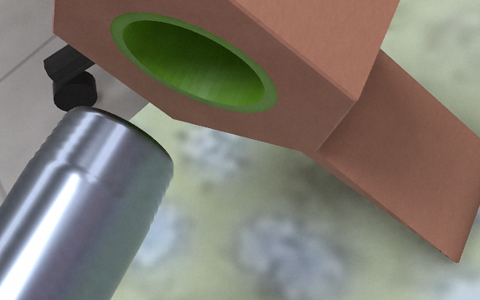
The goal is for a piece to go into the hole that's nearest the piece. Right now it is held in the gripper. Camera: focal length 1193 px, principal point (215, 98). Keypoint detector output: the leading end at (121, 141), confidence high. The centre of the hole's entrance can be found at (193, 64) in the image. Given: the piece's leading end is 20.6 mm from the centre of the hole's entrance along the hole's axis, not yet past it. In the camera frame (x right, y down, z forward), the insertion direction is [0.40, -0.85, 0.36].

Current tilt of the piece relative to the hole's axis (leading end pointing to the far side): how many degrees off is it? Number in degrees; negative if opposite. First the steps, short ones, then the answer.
If it were straight, the piece would be seen about 73° from end-on
It's seen about 71° from end-on
Its tail end leans 73 - 71 = 2° to the near side, so its leading end points to the far side
Answer: +2
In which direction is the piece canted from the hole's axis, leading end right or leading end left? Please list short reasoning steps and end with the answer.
Leading end at (121, 141)
30 mm back along its center line: (58, 248)
If it were straight, that would be at (66, 253)
The difference has a component of 9.4 px left
At about 4.38 px/mm, that's 9.4 / 4.38 = 2.1 mm
Its tail end leans asin(2.1 / 30) = 4° that way, so its leading end points right
Answer: Right
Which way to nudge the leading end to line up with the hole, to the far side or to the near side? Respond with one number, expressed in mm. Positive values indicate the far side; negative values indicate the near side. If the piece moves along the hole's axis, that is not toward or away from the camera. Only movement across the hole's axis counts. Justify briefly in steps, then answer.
Leading end at (121, 141), hole at (193, 64)
Gap along the axis ≈ 20.6 mm
Pushed straight in, it lands at (157, 68)
Its miss has a component of 19.2 px to the far side
Scale that way ≈ 1.52 px/mm
Offset = 19.2 / 1.52 = 12.6 mm
Answer: -12.6
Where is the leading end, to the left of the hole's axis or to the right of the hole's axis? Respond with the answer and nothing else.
Left
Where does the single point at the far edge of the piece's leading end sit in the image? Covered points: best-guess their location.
(113, 159)
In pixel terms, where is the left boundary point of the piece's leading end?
(68, 110)
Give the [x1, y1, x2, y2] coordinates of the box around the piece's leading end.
[68, 104, 176, 176]
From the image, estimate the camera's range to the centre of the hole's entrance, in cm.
28.0 cm
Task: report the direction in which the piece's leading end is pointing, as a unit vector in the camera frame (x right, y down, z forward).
[0.45, -0.80, 0.40]
